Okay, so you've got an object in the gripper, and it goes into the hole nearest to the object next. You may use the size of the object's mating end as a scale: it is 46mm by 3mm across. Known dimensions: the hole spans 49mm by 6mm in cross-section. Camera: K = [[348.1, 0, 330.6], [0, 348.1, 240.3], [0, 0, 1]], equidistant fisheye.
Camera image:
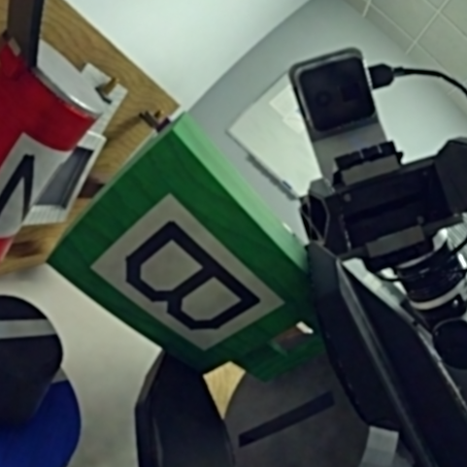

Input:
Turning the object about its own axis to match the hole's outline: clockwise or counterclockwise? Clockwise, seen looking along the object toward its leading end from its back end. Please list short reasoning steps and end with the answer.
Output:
Across its leading end, its midline runs from [264, 380] to [371, 323]
Matched to the hole, that would run from [264, 378] to [372, 324]
So it's rolled about 2° counterclockwise
Answer: Clockwise
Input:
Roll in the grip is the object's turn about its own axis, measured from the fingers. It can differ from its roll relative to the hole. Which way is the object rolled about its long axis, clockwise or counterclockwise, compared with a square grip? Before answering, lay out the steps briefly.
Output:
Across its leading end, its midline runs from [264, 380] to [371, 323]
Square in the fingers, that would run from [264, 382] to [370, 321]
So it's rolled about 2° clockwise
Answer: Clockwise
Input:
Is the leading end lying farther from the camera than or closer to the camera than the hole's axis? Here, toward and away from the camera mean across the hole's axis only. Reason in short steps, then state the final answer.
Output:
Leading end at [315, 354], hole at [281, 422]
Gap along the axis ≈ 5.6 mm
Pushed straight in, it lands at [324, 359]
Its miss has a component of 14.3 px closer to the camera
Scale that way ≈ 1.92 px/mm
Offset = 14.3 / 1.92 = 7.4 mm
Answer: Closer
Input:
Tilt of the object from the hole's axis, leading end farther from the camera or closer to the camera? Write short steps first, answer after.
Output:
Leading end at [315, 354]
50 mm back along its center line: [213, 272]
If it were straight, that would be at [199, 283]
The difference has a component of 6.8 px closer to the camera
At about 1.47 px/mm, that's 6.8 / 1.47 = 4.6 mm
Its back end leans asin(4.6 / 50) = 5° that way, so its leading end points farther from the camera
Answer: Farther
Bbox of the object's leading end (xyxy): [264, 319, 372, 383]
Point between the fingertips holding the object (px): [239, 289]
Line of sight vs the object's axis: 43°
